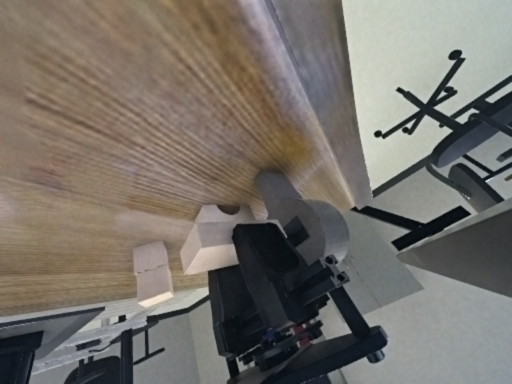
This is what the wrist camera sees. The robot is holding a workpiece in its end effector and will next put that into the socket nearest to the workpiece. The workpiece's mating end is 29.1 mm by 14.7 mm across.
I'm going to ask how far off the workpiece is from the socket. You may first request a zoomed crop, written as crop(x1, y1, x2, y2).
crop(140, 150, 330, 340)
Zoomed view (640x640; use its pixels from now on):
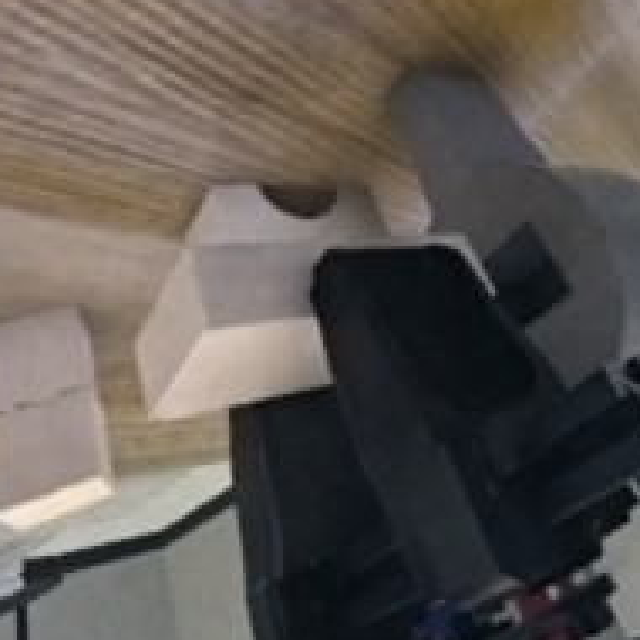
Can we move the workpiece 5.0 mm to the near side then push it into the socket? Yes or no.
No. That move goes the wrong way. Roll the workpiece 3 degrees clockwise, as seen from its rear end. Move the workpiece 5.0 mm to the far side. Then slide it straight in.
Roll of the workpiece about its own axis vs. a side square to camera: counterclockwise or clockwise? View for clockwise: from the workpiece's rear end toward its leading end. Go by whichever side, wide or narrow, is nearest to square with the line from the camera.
Counterclockwise
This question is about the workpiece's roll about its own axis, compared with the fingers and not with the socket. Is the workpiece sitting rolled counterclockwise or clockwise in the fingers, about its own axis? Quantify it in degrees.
Counterclockwise, 1 degree
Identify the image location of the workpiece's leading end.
(442, 300)
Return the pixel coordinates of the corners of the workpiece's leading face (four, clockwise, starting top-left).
(463, 232), (498, 292), (422, 365), (395, 307)
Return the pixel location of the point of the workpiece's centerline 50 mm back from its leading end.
(225, 330)
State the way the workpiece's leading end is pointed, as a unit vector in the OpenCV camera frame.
[0.77, 0.06, 0.63]
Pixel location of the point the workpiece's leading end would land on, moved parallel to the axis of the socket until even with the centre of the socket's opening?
(520, 290)
